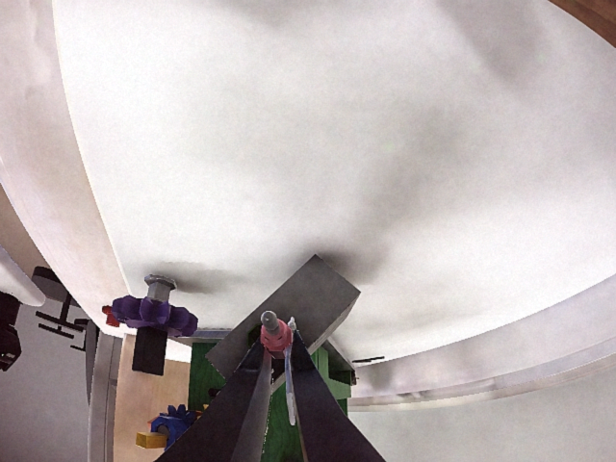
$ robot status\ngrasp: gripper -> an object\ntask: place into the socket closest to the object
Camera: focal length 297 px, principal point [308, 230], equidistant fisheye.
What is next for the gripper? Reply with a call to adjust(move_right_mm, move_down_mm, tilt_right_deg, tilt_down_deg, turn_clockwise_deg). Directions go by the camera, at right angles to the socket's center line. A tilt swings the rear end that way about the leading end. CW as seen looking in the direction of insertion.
adjust(-7.0, -3.0, 1, 0, 0)
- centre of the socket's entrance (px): [263, 339]
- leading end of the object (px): [280, 346]
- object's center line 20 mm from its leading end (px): [275, 335]
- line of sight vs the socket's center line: 13°
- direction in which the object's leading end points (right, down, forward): [-0.01, 0.53, 0.85]
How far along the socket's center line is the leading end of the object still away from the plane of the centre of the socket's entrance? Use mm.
Unclear from nearly end-on: roughly 0 to 8 mm. A look from the side would help.
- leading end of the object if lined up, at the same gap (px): [262, 338]
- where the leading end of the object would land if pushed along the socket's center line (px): [280, 347]
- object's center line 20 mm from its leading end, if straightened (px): [277, 335]
